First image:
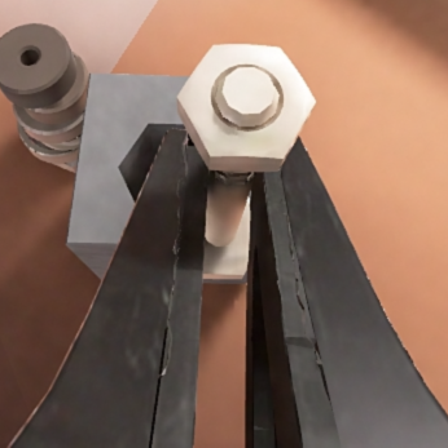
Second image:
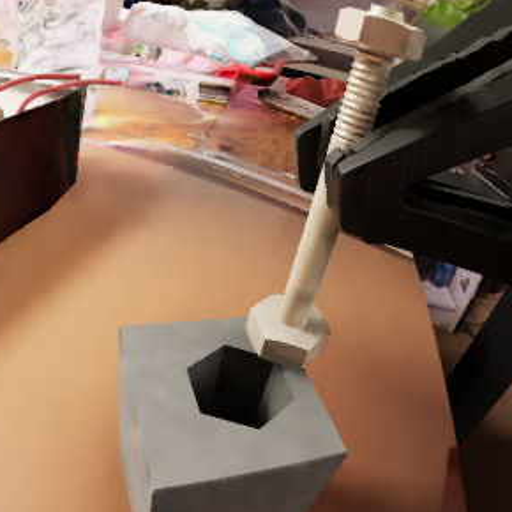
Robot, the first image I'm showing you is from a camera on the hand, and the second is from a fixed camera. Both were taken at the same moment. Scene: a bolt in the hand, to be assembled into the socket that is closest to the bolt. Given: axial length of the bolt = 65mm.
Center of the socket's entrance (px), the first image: (171, 168)
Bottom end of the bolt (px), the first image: (218, 236)
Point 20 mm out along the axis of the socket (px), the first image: (167, 133)
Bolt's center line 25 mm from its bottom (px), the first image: (225, 202)
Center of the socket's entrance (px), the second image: (240, 384)
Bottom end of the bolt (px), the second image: (284, 340)
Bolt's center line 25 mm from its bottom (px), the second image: (318, 238)
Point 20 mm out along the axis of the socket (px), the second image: (265, 301)
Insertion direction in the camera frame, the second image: [-0.17, 0.72, 0.68]
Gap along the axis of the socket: 0 mm
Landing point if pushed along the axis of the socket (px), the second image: (283, 342)
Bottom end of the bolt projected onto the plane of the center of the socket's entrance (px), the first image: (218, 237)
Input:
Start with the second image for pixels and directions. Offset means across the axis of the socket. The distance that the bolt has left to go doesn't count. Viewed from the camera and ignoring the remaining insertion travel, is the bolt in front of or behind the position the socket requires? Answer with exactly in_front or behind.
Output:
behind
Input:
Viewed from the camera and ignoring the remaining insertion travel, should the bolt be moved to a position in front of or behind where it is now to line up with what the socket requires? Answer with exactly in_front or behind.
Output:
in_front
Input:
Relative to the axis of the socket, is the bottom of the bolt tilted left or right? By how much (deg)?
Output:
0°
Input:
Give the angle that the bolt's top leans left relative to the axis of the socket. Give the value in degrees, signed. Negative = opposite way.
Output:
0
